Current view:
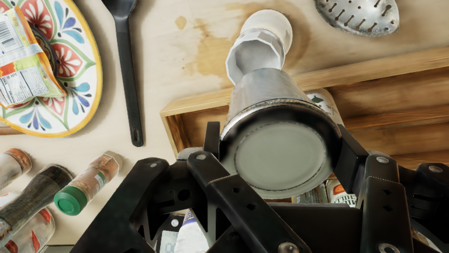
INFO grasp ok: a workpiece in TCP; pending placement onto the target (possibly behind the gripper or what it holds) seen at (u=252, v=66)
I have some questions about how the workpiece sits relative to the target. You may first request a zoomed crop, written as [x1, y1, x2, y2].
[140, 0, 340, 200]
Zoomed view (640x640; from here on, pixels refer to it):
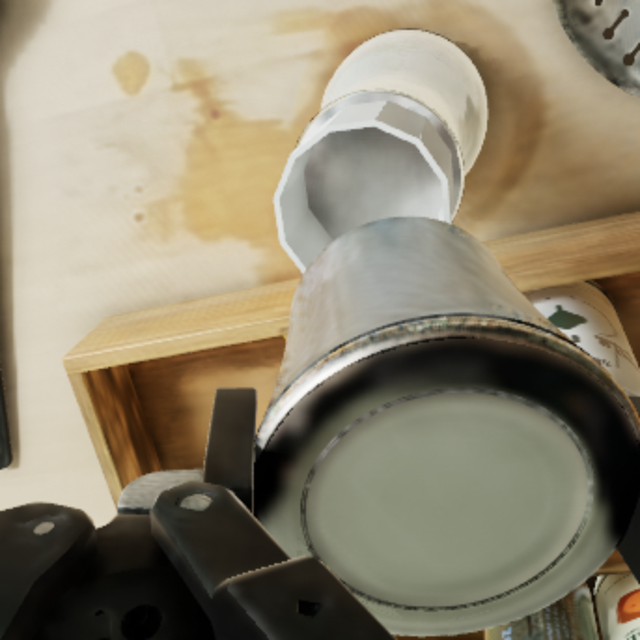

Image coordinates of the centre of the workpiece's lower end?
(399, 319)

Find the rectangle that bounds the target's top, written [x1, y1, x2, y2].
[274, 120, 450, 297]

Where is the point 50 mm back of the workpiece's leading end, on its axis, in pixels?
(434, 463)

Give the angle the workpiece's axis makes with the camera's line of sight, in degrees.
30.2 degrees

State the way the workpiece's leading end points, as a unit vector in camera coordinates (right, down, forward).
[0.00, -0.57, 0.82]

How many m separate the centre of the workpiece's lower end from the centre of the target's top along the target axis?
Unclear from nearly end-on: roughly 0.0110 to 0.0330 m. A side view would help.

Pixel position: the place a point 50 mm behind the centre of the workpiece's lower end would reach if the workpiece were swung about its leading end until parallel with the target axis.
(377, 420)

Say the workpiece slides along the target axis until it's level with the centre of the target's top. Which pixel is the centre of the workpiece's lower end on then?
(406, 285)

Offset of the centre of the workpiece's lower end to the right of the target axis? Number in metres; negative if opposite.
+0.0156

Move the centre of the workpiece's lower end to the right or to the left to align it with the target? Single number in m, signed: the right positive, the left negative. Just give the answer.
-0.0156

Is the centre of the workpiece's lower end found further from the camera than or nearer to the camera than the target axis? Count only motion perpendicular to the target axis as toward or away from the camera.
further

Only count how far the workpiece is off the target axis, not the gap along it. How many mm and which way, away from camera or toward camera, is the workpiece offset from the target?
13.5 mm away from the camera.

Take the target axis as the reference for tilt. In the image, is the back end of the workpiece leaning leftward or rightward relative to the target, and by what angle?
Rightward, 13.4°

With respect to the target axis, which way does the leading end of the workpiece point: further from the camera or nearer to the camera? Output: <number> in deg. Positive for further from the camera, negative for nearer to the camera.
-6.2
